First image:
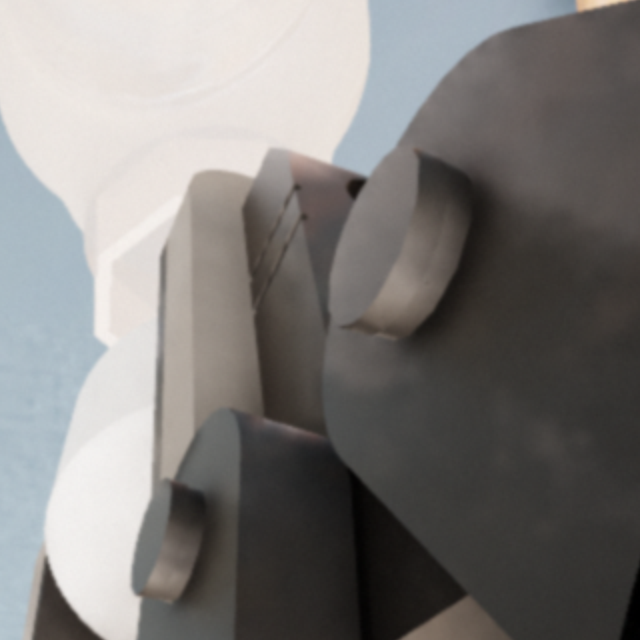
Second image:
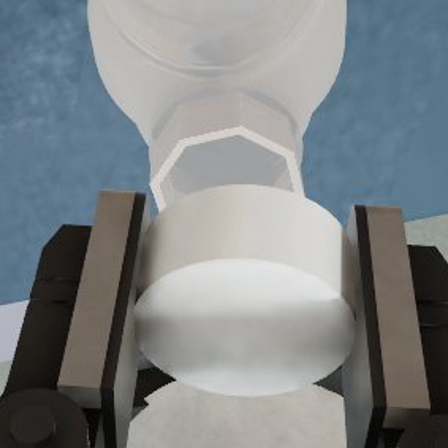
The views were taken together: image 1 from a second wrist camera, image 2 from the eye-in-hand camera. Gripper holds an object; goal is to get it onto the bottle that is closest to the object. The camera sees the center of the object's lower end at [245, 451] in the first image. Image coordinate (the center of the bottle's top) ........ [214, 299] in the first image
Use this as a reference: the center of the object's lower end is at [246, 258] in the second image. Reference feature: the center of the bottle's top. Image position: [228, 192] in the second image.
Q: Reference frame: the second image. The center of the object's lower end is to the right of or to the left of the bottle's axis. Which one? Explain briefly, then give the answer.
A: Leading end at [246, 258], bottle at [228, 192]
Gap along the axis ≈ 18.7 mm
Pushed straight on, it lands at [240, 183]
Its miss has a component of 12.8 px to the right
Scale that way ≈ 6.27 px/mm
Offset = 12.8 / 6.27 = 2.0 mm
Answer: Right
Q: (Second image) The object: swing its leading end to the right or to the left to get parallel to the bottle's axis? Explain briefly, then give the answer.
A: Leading end at [246, 258]
10 mm back along its center line: [243, 314]
If it were straight, that would be at [250, 305]
The difference has a component of 6.9 px to the left
At about 7.31 px/mm, that's 6.9 / 7.31 = 0.9 mm
Its tail end leans asin(0.9 / 10) = 5° that way, so its leading end points to the right
Answer: Left
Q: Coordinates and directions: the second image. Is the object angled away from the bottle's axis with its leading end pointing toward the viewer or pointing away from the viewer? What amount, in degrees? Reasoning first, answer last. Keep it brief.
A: Leading end at [246, 258]
10 mm back along its center line: [243, 314]
If it were straight, that would be at [250, 305]
The difference has a component of 9.4 px away from the viewer
At about 5.48 px/mm, that's 9.4 / 5.48 = 1.7 mm
Its tail end leans asin(1.7 / 10) = 10° that way, so its leading end points toward the viewer
Answer: Toward, 10°
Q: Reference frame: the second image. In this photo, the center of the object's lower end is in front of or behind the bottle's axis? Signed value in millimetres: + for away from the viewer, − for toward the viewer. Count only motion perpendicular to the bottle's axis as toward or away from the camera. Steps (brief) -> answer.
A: The second image: leading end at [246, 258], bottle at [228, 192]
The first image: leading end at [245, 451], bottle at [214, 299]
Let g be the gap along the axis, d the offset away from the second image's camera, and s the offset to the right in the second image
s ≈ 2.0 mm
In the second image it looks 9.6 mm out along the axis: 0.58 g + 0.81 d - 0.01 s = 9.6
In the first image it looks 13.4 mm out along the axis: 0.61 g - 0.31 d + 0.73 s = 13.4
Solving: g = 18.8 mm, d = -1.6 mm
Answer: -1.6
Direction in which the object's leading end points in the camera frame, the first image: [0.15, -0.56, 0.82]
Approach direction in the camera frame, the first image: [0.00, -0.66, 0.75]
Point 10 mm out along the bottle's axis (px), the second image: [230, 231]
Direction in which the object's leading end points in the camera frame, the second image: [0.07, -0.71, 0.70]
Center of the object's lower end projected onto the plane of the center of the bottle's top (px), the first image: [223, 317]
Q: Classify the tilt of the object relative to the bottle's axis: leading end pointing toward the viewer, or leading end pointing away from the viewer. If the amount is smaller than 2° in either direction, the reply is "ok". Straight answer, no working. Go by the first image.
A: Away
